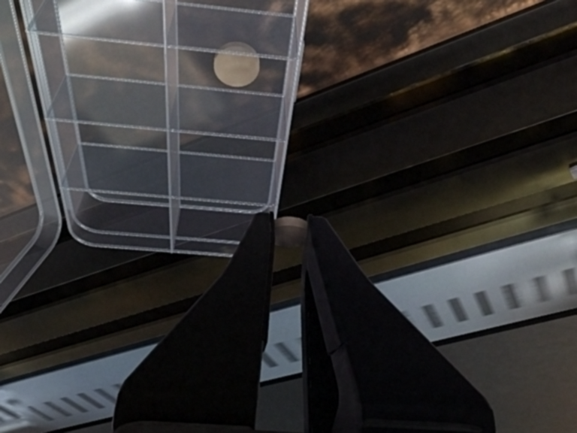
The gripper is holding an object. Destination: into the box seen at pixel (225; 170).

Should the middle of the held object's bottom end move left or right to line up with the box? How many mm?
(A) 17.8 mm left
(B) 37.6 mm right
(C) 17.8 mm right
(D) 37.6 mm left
A
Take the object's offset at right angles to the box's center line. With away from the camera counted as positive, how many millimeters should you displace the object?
-3.3 mm
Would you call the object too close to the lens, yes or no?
No
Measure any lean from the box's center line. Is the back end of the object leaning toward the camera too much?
No
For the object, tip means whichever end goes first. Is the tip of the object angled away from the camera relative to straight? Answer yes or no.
no
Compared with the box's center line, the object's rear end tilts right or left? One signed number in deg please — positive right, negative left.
0
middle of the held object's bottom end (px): [288, 224]
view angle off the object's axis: 61°
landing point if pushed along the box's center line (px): [288, 182]
